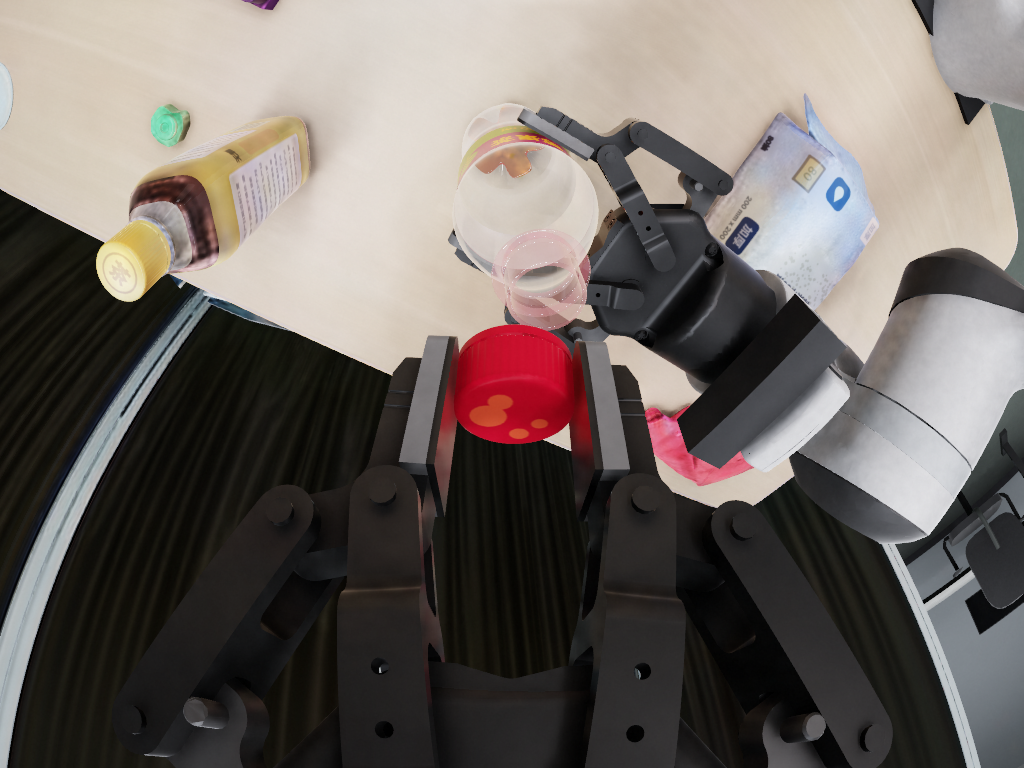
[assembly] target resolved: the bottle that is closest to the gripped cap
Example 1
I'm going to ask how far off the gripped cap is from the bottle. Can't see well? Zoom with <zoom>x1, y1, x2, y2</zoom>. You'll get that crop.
<zoom>390, 200, 630, 440</zoom>
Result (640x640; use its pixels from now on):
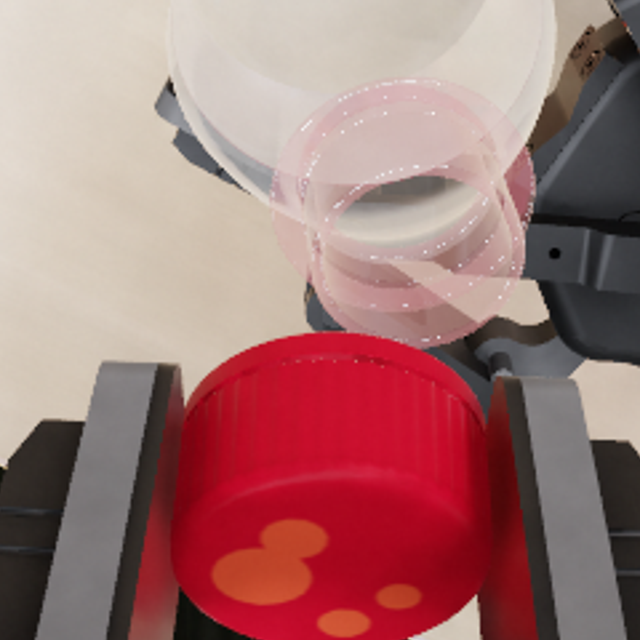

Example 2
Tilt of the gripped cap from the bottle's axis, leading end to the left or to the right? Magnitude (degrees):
7 degrees right

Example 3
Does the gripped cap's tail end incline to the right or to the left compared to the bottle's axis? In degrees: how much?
7 degrees left

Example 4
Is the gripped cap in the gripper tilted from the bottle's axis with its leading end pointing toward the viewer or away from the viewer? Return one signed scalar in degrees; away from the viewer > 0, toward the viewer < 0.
-9

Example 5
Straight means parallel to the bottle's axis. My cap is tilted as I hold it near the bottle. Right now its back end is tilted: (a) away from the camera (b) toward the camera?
a

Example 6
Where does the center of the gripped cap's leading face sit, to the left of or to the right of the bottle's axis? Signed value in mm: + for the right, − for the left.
-13

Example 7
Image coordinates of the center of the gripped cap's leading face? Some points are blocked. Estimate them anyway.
(332, 439)

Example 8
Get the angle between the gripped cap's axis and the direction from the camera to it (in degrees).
50

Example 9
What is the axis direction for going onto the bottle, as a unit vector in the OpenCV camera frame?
[-0.08, -0.66, 0.75]

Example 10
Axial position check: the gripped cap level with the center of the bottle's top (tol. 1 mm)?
No

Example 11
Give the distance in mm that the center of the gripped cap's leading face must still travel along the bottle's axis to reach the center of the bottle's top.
28 mm

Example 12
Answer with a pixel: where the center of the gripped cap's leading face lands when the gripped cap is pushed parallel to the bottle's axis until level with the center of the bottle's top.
(311, 287)

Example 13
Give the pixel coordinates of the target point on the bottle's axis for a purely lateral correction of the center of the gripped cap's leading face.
(460, 410)

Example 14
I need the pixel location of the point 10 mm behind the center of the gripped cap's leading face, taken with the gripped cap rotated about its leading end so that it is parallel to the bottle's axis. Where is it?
(342, 509)
